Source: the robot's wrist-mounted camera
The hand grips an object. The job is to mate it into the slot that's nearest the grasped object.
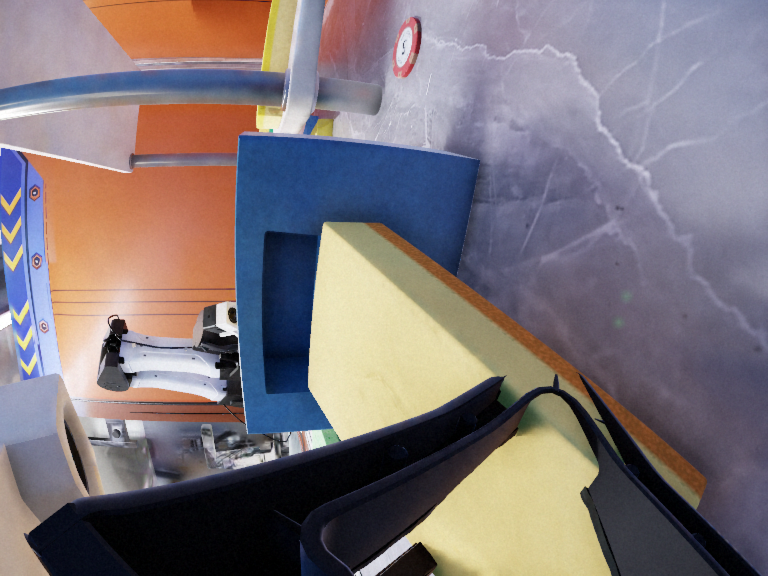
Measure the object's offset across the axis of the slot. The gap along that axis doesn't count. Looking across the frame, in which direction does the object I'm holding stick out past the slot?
To the right.

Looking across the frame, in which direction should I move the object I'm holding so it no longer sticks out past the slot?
To the left.

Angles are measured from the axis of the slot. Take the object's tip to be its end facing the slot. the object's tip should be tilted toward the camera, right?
no

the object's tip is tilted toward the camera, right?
yes

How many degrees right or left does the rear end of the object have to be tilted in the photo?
13° left.

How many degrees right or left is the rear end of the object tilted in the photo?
13° right.

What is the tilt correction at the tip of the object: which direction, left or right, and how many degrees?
Right, 13°

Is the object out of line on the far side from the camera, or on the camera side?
On the camera side, 3.1 mm.

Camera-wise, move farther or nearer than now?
Farther
